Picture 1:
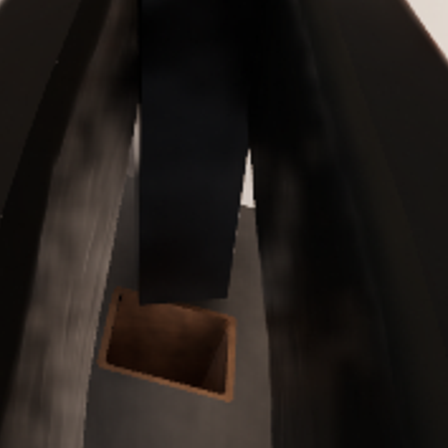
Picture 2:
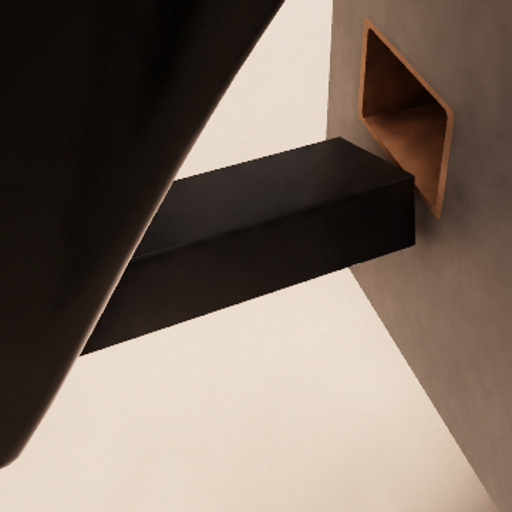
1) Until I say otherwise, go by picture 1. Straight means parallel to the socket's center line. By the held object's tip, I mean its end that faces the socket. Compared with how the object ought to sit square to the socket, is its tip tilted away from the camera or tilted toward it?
Away from the camera
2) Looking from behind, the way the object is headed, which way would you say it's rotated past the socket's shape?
Counterclockwise.
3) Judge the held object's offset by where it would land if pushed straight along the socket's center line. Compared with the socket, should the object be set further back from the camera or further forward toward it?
Further forward
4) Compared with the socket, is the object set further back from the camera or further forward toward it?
Further back
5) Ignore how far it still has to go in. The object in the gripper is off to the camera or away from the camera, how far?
Away from the camera, 7.9 mm.
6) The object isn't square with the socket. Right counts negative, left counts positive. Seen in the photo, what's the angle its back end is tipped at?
9°
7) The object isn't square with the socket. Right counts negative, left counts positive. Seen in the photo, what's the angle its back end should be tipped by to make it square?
-9°
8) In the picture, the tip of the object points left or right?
right
